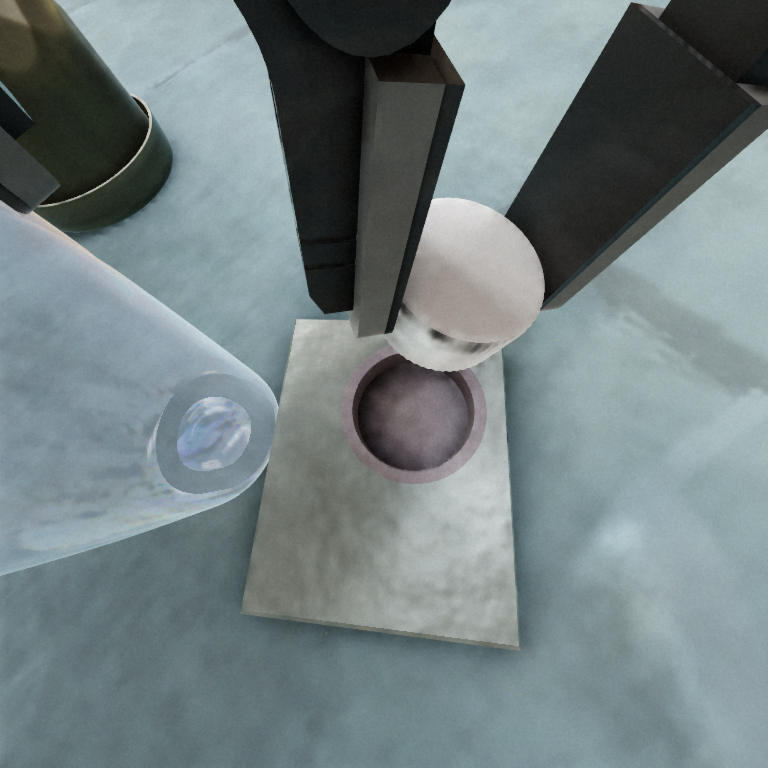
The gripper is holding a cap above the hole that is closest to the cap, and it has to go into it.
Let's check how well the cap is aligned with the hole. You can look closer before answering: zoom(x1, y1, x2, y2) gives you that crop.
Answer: zoom(280, 150, 690, 560)
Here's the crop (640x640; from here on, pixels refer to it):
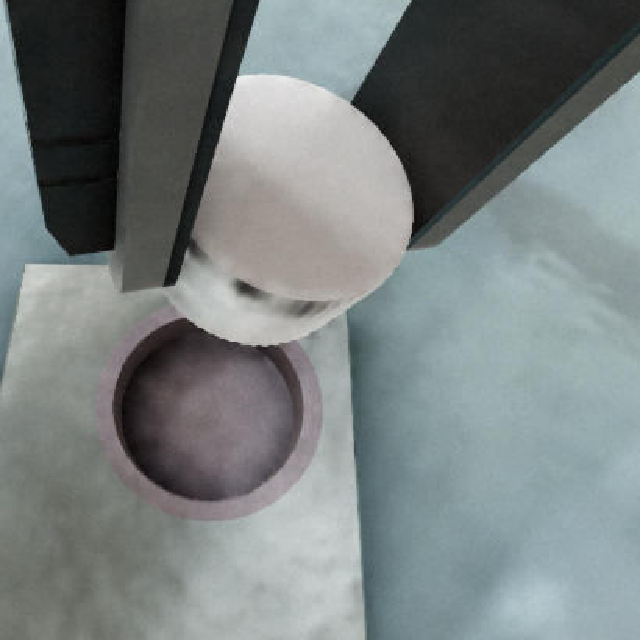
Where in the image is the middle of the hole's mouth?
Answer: (206,401)
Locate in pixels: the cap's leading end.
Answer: (247,248)
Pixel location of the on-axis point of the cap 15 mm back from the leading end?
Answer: (291,182)
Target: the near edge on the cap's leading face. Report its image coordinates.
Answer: (235,346)
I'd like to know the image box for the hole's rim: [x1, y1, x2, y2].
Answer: [113, 315, 303, 500]
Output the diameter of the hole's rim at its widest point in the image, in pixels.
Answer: 191 px
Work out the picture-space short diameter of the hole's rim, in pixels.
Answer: 185 px
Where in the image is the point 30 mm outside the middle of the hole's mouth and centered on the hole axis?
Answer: (209,348)
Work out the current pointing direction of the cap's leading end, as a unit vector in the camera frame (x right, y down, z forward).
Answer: [-0.17, 0.27, 0.95]
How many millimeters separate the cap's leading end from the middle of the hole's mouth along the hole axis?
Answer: Unclear when looking along the axis: roughly 17 to 28 mm. A side view would help.
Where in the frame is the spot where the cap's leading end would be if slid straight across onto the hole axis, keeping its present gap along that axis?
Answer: (208,363)
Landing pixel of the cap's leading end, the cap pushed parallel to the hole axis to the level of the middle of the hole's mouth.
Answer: (235,313)
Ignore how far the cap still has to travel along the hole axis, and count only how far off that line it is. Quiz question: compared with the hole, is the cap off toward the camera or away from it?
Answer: Away from it
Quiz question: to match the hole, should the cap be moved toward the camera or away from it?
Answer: Toward it
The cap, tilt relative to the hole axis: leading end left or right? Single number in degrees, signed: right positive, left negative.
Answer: -15
